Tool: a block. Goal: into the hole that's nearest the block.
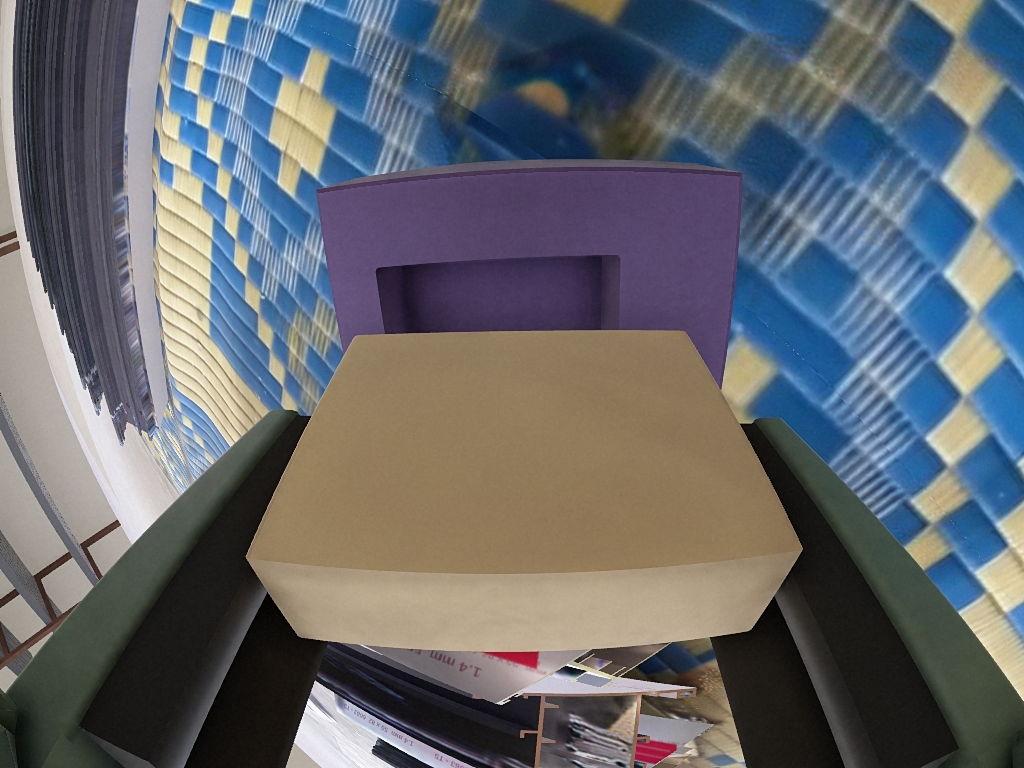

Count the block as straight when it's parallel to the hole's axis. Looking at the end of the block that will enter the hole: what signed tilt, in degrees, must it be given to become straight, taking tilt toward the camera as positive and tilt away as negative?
-6°

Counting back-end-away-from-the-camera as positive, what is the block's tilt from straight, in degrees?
6 degrees

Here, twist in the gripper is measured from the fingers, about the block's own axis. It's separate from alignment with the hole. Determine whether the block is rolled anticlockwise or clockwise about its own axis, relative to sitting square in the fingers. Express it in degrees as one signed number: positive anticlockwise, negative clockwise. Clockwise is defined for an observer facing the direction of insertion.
1

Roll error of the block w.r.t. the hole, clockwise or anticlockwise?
Clockwise

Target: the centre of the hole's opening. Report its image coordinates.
(503, 371)

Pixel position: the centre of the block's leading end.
(521, 460)

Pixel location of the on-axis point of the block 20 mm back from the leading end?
(523, 558)

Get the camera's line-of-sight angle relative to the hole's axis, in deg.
26 deg

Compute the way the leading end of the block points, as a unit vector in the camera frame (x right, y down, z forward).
[0.00, -0.56, 0.83]

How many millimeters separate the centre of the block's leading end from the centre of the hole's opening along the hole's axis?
33.1 mm

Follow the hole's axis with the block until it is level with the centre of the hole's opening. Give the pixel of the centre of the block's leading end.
(519, 372)
